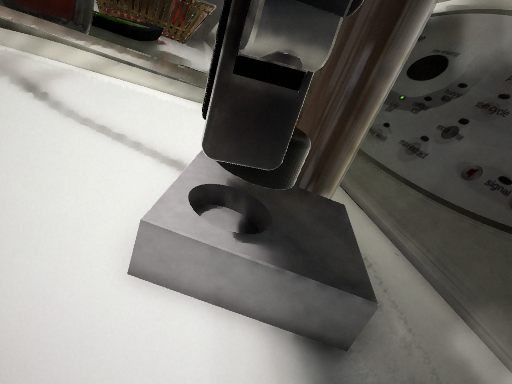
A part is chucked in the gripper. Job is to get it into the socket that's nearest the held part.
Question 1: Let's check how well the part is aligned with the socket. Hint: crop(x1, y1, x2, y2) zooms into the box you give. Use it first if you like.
crop(160, 90, 360, 290)
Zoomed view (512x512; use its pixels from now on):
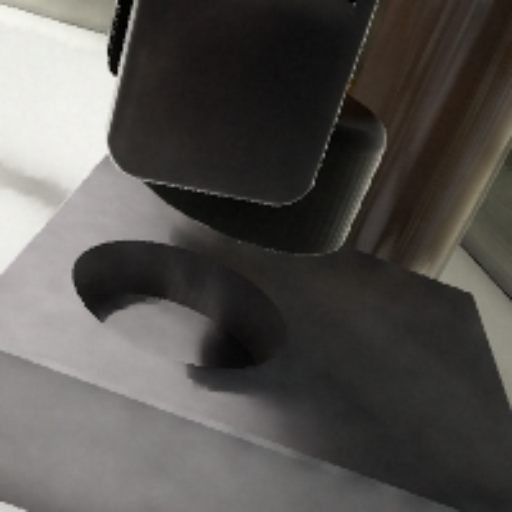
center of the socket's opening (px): [182, 298]
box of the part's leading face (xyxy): [129, 141, 342, 256]
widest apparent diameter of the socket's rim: 225 px
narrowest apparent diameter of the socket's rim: 108 px
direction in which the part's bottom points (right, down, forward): [-0.38, 0.84, 0.40]
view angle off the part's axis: 71°
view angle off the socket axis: 62°
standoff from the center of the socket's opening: 16.2 mm
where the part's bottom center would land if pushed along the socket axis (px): [197, 300]

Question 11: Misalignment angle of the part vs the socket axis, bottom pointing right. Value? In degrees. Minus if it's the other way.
-2

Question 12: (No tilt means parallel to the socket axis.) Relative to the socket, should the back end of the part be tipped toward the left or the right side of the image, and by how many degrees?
Toward the left side, 2 degrees

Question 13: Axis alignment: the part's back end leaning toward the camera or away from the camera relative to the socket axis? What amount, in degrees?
1° away
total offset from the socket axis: 2.2 mm
